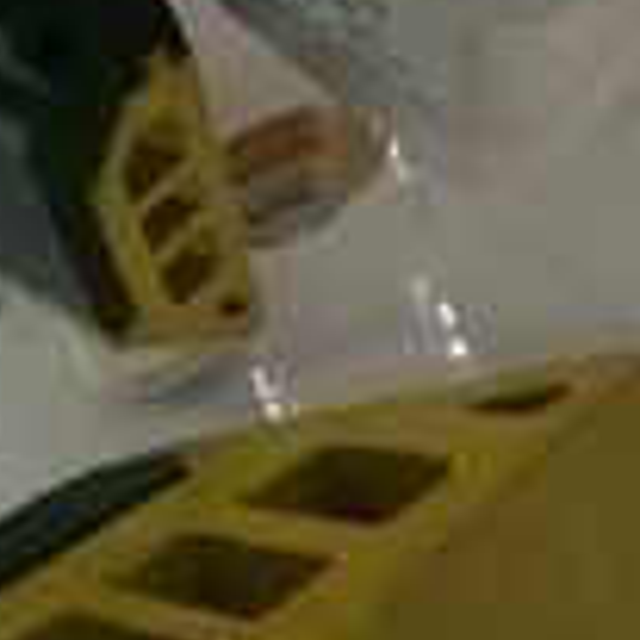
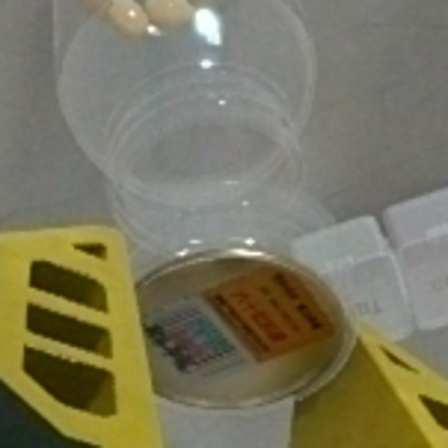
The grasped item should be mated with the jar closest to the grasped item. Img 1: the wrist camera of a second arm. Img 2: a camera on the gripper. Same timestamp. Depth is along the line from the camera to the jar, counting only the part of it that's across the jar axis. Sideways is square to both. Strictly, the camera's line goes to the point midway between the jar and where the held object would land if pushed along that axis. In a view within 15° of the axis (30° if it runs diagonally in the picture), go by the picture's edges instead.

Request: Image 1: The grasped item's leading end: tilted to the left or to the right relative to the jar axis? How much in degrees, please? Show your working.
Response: Leading end at (319, 245)
10 mm back along its center line: (295, 195)
If it were straight, that would be at (298, 191)
The difference has a component of 3.7 px to the left
At about 6.23 px/mm, that's 3.7 / 6.23 = 0.6 mm
Its back end leans asin(0.6 / 10) = 3° that way, so its leading end points to the right
Answer: Right, 3°
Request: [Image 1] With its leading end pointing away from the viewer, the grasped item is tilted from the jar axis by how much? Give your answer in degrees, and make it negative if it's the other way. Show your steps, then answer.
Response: Leading end at (319, 245)
10 mm back along its center line: (295, 195)
If it were straight, that would be at (298, 191)
The difference has a component of 2.7 px toward the viewer
At about 3.1 px/mm, that's 2.7 / 3.1 = 0.9 mm
Its back end leans asin(0.9 / 10) = 5° that way, so its leading end points away from the viewer
Answer: +5
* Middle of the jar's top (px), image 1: (343, 326)
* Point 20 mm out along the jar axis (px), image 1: (301, 223)
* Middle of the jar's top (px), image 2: (211, 193)
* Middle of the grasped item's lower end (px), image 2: (225, 266)
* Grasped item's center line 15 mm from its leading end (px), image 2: (229, 337)
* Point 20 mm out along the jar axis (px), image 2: (228, 278)
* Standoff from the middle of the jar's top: 15.8 mm
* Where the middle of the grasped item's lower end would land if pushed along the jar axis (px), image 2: (211, 200)
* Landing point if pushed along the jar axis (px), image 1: (352, 325)
